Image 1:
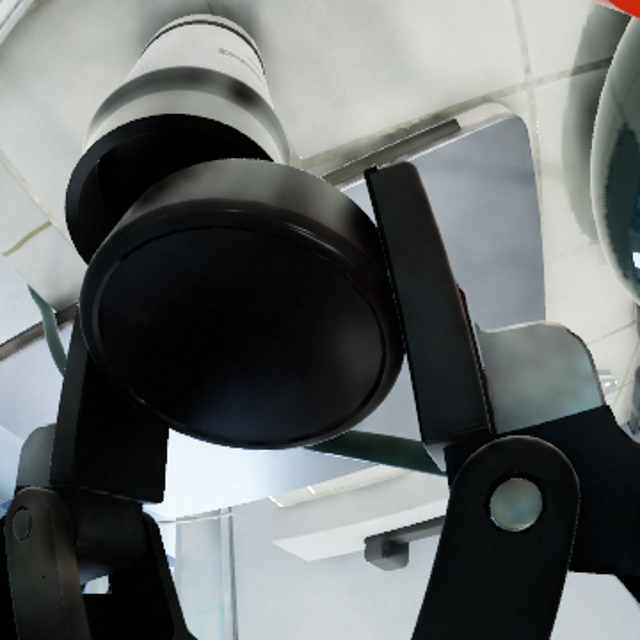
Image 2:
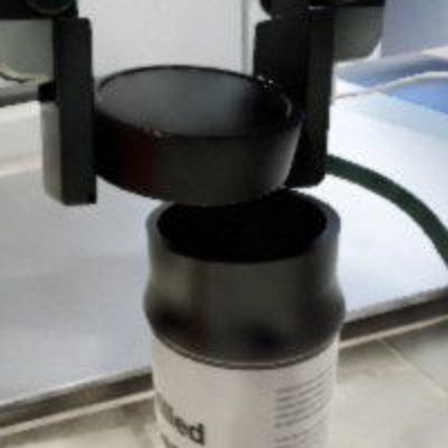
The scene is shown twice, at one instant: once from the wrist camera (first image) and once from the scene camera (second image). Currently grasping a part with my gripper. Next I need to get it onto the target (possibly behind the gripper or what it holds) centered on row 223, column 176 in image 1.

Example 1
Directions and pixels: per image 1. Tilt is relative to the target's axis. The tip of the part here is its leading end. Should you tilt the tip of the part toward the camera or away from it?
toward
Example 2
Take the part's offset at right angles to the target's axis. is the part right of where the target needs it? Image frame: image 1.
yes
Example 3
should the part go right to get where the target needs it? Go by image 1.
no
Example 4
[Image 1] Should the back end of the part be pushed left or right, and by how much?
Right, 11°
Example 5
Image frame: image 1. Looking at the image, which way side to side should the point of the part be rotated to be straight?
Left
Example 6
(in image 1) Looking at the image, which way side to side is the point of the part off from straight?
Right
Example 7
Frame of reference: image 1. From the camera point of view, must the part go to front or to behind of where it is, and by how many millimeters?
To front, 3.6 mm
